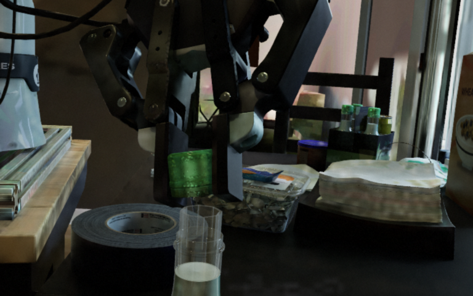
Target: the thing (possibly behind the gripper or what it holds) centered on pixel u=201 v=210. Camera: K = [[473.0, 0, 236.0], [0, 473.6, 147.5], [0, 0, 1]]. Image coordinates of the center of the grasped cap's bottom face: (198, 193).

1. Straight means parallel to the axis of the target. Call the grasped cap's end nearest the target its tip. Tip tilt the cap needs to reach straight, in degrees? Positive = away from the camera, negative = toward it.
+9.2°

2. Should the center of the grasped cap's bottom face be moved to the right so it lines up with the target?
Yes

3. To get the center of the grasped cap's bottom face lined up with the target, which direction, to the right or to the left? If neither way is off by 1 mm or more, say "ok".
Right

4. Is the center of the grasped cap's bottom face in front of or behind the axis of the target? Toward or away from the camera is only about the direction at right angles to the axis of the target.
In front

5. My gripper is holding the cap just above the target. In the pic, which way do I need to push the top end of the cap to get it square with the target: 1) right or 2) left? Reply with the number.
1

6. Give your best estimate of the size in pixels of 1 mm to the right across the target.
2.0

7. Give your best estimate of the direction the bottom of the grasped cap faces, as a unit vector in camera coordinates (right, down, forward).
[0.12, 0.99, 0.02]

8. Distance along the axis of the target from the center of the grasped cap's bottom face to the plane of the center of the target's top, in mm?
11.3 mm

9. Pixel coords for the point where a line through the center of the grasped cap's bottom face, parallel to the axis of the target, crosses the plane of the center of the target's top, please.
(197, 216)

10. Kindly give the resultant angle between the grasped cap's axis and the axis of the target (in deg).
13.6°
